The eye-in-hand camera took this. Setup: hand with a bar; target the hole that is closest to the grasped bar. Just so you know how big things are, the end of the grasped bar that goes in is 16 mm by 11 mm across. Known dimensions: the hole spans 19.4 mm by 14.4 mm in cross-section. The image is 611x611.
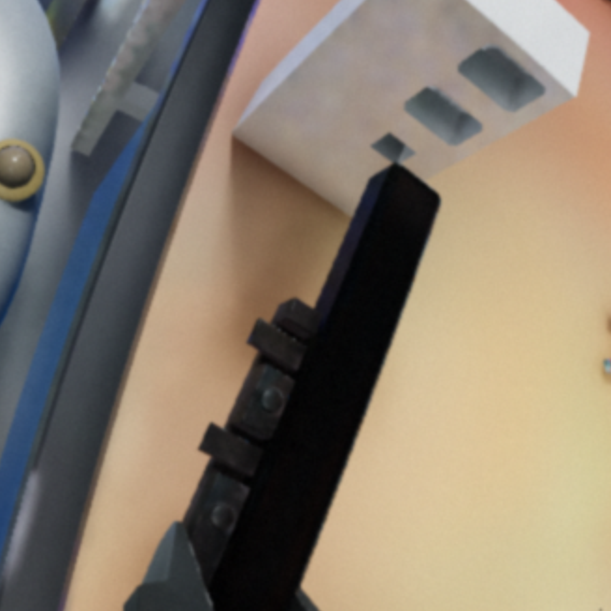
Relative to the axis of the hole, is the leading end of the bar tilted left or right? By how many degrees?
0°
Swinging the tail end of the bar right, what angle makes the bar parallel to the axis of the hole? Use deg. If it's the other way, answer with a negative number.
0
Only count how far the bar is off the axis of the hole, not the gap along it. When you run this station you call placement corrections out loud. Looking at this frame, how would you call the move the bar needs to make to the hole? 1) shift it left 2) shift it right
2
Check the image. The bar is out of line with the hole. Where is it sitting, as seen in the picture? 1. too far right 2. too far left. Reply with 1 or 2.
2
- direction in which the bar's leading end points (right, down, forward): [0.34, -0.81, 0.48]
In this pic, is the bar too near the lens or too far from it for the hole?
Too near
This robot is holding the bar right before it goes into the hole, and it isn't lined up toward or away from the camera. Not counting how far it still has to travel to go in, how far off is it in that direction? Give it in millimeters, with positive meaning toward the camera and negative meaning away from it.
+4 mm
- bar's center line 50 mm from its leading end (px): [336, 367]
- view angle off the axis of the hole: 48°
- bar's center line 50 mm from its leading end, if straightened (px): [334, 368]
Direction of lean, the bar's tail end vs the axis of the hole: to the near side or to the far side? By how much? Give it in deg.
near side, 1°
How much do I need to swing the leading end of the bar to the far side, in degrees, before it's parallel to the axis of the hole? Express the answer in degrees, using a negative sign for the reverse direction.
-1
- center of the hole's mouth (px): [442, 116]
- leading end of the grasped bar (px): [408, 183]
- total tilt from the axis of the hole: 1°
